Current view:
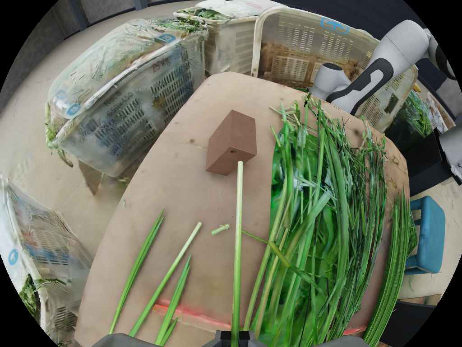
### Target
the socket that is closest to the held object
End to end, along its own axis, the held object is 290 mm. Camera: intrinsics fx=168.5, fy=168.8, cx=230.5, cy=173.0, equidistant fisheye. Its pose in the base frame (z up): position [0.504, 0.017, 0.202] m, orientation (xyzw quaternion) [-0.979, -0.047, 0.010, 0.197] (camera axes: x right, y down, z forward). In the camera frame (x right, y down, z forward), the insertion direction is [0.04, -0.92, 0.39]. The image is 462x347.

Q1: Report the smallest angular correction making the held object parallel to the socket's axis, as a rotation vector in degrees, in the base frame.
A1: [-7, 0, 0]
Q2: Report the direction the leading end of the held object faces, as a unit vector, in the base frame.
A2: [-0.06, 0.99, 0.13]
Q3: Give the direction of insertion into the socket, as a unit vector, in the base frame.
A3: [-0.06, 1.00, 0.00]
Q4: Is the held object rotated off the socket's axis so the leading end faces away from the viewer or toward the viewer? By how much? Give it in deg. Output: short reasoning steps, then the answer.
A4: If it were straight, the held object would be seen about 63° from end-on
It's seen about 70° from end-on
Its back end leans 70 - 63 = 7° away from the viewer, so its leading end points toward the viewer
Final answer: Toward, 7 degrees
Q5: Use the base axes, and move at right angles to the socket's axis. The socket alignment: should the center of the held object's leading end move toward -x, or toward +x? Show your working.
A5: Move to the right ≈ -6.9 mm, along [1.00, 0.06, 0.02]
Move away from the viewer ≈ 0.4 mm, along [0.02, 0.00, -1.00]
x: -6.9 × 1.0 + 0.4 × 0.02 = -6.9 mm
Final answer: -x
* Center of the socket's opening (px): (233, 151)
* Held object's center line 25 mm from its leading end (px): (239, 187)
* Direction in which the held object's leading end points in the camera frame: [0.03, -0.96, 0.27]
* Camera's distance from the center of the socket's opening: 16.1 cm
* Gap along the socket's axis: 10.0 mm
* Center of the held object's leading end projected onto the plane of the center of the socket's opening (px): (240, 151)
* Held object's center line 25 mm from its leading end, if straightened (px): (240, 186)
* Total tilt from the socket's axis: 7 degrees
